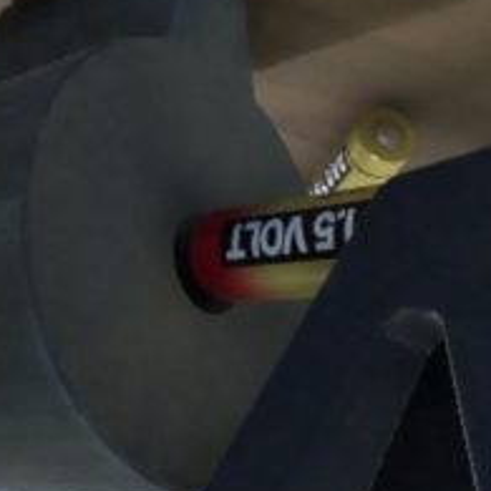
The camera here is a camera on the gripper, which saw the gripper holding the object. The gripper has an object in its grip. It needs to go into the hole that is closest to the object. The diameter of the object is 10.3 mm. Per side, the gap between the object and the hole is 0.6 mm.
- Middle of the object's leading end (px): [224, 255]
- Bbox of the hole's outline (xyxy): [172, 211, 240, 315]
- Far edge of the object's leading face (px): [258, 248]
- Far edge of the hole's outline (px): [238, 256]
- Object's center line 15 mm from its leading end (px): [323, 245]
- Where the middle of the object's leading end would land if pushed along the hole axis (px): [217, 256]
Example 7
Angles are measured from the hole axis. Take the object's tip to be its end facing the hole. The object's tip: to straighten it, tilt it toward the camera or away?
Toward, by 13°.
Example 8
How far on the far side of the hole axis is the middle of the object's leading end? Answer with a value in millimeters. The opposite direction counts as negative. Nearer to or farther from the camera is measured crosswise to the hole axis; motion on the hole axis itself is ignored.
1.9
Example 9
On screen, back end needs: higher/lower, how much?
Higher, 5°
